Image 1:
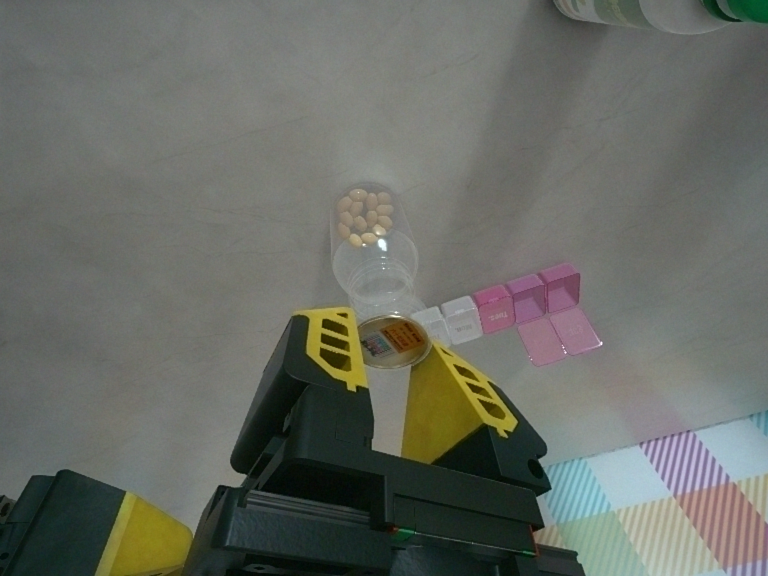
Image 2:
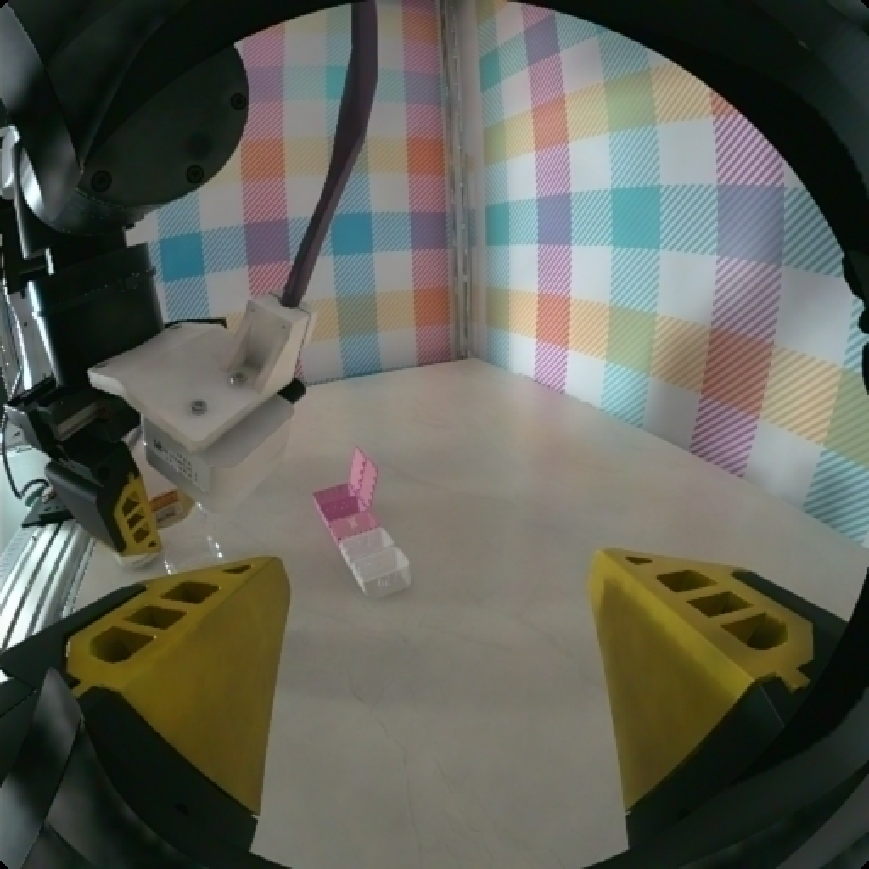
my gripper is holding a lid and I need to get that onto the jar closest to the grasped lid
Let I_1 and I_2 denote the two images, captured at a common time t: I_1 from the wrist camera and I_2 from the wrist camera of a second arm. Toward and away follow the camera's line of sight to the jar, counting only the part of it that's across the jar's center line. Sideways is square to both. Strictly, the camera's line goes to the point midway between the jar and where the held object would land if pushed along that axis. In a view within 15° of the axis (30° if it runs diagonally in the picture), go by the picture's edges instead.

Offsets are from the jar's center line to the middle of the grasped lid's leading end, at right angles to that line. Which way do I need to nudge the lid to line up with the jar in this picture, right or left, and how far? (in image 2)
Right, 1.4 mm

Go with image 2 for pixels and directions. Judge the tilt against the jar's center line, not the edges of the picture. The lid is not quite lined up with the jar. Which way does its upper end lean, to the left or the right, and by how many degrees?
To the left, 3°

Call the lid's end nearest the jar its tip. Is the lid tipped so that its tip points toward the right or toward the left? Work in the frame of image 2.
Its tip points toward the right.

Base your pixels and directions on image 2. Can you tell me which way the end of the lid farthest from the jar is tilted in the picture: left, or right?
Left

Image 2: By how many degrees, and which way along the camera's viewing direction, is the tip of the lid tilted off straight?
5° away from the camera

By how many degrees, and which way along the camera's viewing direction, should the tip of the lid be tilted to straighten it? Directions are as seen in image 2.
5° toward the camera
